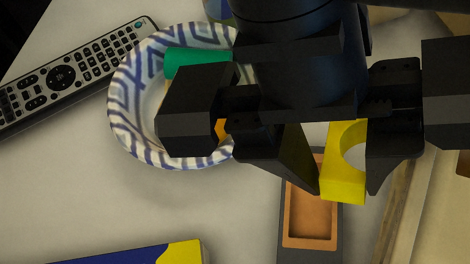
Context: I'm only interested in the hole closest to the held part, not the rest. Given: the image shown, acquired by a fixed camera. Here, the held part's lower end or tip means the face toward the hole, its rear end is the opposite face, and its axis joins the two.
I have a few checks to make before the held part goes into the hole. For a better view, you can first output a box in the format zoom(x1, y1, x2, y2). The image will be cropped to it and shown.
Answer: zoom(240, 44, 460, 264)
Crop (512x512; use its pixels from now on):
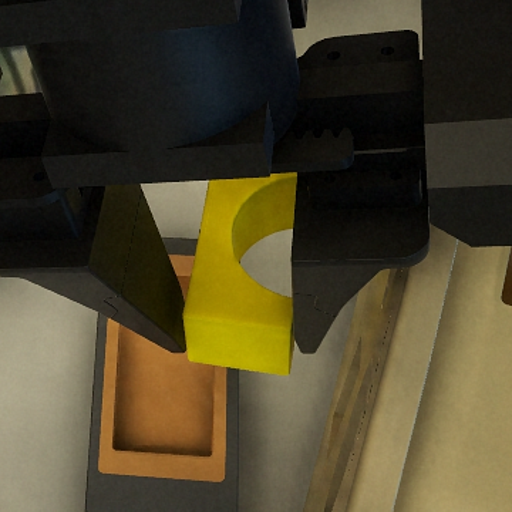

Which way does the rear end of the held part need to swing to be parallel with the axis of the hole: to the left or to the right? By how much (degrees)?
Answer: 7° right

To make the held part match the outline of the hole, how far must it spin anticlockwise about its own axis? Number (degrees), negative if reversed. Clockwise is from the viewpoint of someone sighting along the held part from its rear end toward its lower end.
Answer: +8

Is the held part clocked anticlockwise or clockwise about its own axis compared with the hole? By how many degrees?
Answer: 8° clockwise

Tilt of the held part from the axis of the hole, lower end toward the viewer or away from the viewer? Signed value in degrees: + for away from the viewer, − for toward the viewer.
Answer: -5

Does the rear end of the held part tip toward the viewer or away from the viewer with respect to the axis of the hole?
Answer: away

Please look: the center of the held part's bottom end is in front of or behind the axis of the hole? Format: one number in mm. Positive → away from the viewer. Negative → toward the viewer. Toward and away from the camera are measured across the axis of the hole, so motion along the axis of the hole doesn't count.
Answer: +15.1

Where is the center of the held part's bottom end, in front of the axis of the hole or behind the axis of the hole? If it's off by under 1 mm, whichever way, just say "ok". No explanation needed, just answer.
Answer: behind
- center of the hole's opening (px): [165, 361]
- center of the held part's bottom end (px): [253, 280]
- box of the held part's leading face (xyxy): [187, 192, 316, 377]
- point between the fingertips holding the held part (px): [238, 343]
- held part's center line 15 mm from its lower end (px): [251, 255]
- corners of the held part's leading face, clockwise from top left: [220, 192], [316, 202], [290, 377], [187, 362]
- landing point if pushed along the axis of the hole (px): [242, 330]
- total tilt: 9°
